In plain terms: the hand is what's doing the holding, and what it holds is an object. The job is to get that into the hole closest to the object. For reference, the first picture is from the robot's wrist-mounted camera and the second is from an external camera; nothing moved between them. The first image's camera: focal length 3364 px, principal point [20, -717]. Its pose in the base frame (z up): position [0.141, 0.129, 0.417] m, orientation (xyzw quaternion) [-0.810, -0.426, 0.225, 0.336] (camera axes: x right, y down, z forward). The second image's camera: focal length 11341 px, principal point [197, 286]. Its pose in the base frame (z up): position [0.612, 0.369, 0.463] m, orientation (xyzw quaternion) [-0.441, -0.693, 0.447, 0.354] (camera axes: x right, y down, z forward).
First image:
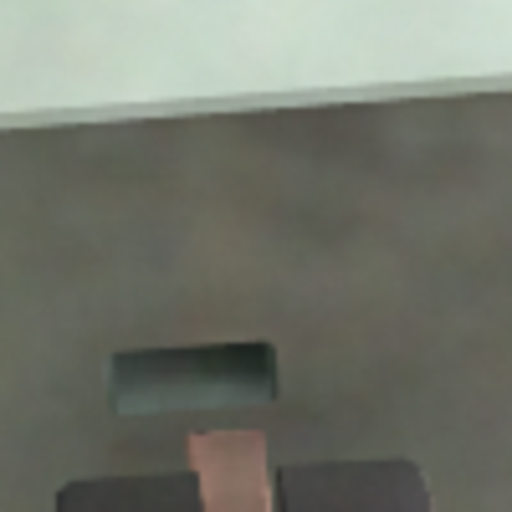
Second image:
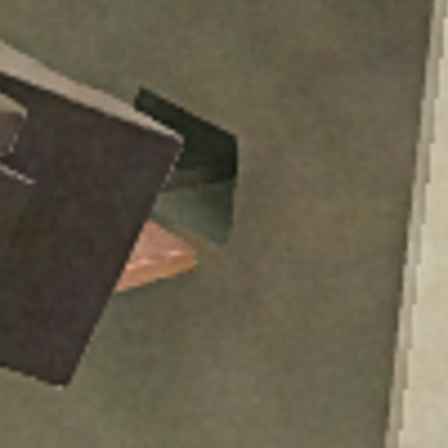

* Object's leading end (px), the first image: [224, 435]
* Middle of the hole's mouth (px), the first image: [191, 378]
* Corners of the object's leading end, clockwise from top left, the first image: [185, 431], [263, 427], [263, 439], [185, 443]
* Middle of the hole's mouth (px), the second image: [182, 167]
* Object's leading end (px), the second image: [173, 244]
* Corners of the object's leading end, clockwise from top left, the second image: [150, 218], [197, 246], [196, 270], [149, 243]
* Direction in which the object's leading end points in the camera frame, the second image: [0.79, -0.23, 0.57]
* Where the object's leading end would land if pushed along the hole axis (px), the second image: [193, 241]
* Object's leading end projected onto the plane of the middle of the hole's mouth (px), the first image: [222, 412]
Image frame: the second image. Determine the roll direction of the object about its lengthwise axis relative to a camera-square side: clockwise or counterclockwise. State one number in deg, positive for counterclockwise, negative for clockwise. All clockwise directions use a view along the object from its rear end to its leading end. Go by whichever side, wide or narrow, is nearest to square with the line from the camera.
-31
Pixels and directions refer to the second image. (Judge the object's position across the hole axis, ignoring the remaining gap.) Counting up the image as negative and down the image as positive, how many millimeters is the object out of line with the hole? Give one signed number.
+4.1 mm
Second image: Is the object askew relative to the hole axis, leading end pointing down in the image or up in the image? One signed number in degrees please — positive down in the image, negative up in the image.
-5
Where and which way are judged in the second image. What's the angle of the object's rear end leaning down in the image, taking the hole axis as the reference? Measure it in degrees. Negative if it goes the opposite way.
5
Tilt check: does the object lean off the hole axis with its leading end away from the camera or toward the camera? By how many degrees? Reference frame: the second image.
Toward, 3°
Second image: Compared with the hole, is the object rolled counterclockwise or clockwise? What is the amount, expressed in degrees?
Clockwise, 2°
